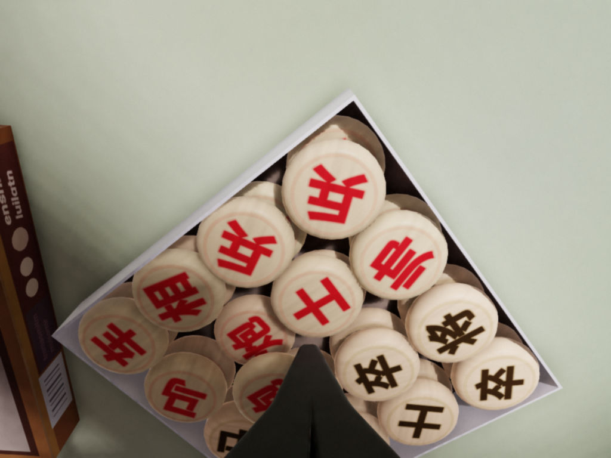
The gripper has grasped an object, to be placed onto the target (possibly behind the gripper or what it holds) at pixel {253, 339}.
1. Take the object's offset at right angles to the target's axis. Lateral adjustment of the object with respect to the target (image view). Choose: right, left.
Left
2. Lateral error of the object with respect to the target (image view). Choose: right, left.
Right
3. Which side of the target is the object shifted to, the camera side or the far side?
The far side, 7.5 mm.
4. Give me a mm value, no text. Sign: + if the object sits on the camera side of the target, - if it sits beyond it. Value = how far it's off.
-7.5
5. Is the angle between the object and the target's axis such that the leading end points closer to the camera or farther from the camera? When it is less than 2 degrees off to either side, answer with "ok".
ok
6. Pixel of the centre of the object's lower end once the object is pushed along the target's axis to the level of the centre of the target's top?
[280, 361]
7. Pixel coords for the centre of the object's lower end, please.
[278, 380]
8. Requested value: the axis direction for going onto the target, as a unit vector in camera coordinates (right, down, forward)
[0.02, -0.41, 0.91]
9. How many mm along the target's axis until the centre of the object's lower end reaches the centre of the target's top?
8.7 mm
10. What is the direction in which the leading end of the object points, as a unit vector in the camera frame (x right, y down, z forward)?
[0.02, -0.42, 0.91]
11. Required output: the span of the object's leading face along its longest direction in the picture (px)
81 px
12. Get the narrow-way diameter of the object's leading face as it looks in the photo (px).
60 px
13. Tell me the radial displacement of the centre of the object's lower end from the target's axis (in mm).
12.3 mm
